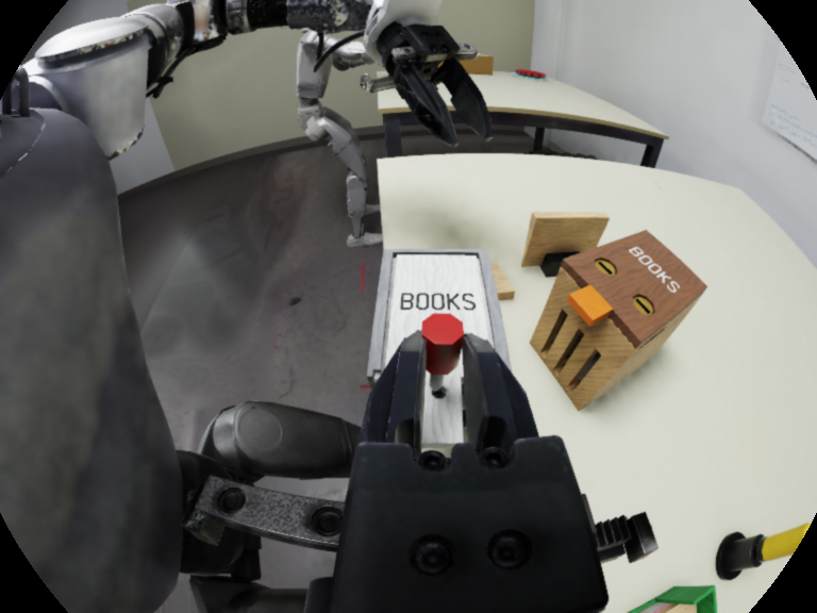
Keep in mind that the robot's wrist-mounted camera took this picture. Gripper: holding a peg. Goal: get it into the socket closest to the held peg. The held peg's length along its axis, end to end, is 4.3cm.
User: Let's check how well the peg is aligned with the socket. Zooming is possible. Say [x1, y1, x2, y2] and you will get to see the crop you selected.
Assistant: [370, 340, 480, 450]
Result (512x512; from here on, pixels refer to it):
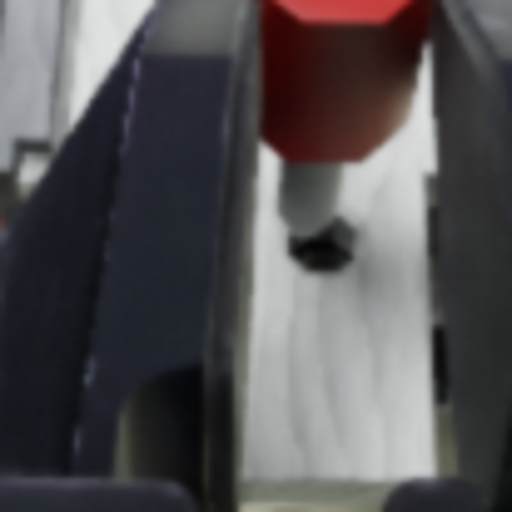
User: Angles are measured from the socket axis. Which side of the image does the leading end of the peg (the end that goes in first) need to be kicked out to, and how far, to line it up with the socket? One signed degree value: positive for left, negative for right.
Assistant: -2°
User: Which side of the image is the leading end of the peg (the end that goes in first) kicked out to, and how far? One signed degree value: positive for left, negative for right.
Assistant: 2°
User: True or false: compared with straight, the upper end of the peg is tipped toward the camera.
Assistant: False
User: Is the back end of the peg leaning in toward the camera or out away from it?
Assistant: away
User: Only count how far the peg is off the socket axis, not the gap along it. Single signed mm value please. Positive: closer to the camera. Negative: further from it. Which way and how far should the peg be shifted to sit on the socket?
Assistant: -2.4
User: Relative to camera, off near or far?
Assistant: Near
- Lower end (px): [304, 225]
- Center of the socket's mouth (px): [323, 237]
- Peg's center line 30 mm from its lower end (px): [327, 46]
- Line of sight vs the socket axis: 26 degrees
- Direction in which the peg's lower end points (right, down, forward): [0.00, 0.71, 0.71]
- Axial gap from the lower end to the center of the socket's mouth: 7.4 mm
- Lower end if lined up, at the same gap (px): [326, 206]
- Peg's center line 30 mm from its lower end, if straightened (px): [316, 66]
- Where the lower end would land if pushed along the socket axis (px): [302, 256]
